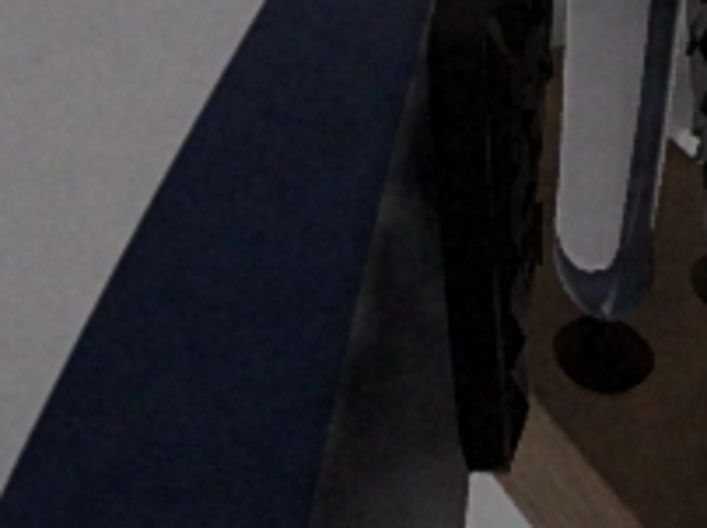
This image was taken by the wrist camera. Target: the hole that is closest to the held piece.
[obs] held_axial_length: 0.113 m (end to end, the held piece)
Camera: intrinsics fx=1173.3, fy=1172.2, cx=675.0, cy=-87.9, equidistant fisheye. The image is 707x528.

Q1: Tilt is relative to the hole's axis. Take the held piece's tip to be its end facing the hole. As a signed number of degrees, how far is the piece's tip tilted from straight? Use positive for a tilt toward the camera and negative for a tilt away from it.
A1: -8°

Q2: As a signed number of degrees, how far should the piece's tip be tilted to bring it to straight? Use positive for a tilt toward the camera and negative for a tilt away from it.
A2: +8°

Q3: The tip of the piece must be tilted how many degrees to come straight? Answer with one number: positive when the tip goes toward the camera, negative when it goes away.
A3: +8°
